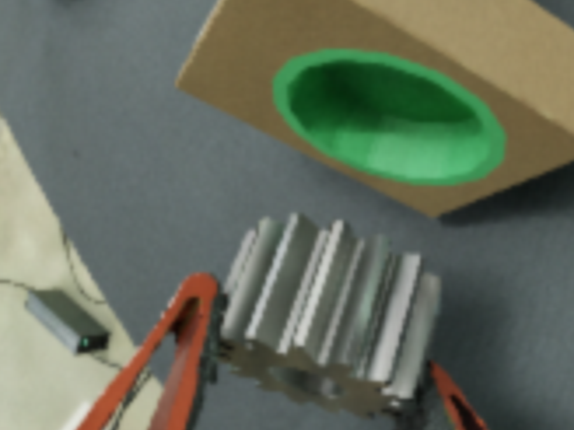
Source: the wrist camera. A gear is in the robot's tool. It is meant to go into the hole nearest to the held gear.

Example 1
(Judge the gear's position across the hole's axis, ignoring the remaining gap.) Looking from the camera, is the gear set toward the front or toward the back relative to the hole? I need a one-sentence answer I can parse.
It is set toward the back.

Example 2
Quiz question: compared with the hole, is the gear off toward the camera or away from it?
Away from it

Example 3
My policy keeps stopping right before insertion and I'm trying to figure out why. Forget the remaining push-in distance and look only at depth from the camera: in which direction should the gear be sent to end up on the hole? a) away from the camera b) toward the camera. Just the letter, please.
b

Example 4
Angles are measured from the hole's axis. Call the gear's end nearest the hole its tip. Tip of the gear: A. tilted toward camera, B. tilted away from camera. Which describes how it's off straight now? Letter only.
B

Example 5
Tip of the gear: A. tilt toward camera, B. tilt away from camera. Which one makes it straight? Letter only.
A

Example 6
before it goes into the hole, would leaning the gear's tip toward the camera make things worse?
no
